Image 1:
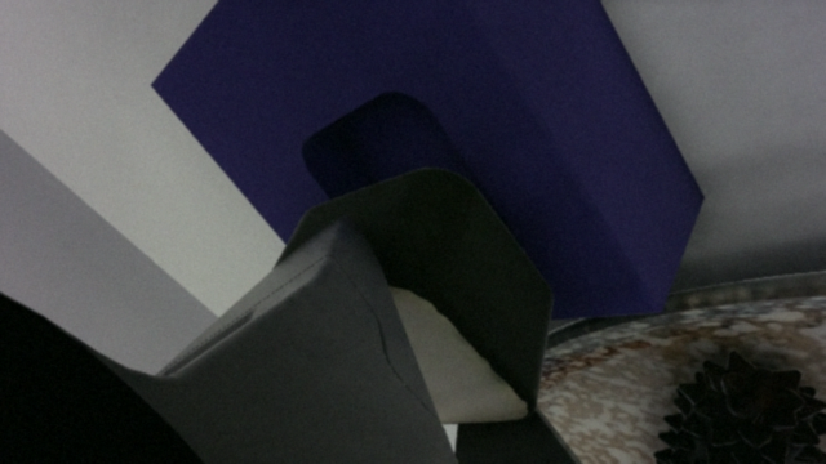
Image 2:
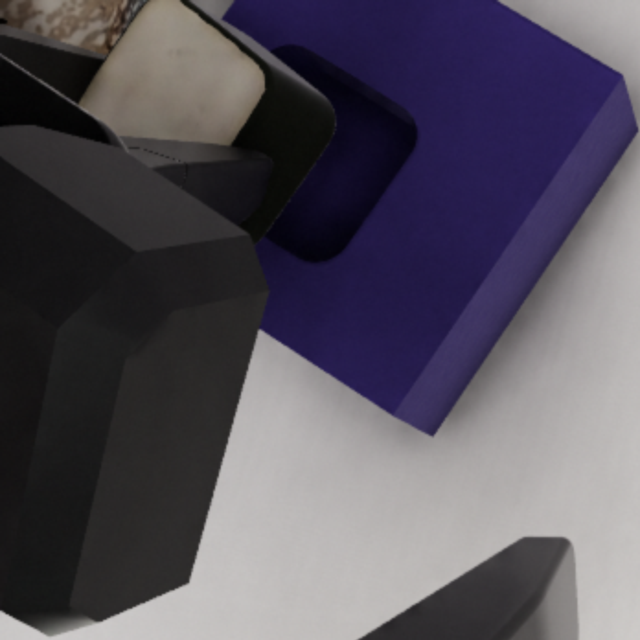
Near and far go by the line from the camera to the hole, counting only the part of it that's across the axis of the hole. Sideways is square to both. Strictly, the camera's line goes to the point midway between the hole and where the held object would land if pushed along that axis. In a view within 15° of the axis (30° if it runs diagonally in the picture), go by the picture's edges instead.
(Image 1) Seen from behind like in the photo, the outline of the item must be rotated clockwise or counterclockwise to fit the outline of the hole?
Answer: counterclockwise
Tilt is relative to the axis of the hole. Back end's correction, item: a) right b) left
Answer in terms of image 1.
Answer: b
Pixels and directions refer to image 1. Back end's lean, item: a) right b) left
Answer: a
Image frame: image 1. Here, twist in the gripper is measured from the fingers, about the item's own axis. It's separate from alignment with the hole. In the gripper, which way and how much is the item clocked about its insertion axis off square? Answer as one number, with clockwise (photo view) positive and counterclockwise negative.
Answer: 6°
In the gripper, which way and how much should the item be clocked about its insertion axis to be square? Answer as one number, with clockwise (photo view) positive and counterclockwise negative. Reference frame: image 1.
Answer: -6°
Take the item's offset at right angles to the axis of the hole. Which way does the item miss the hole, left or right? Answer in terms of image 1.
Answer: right
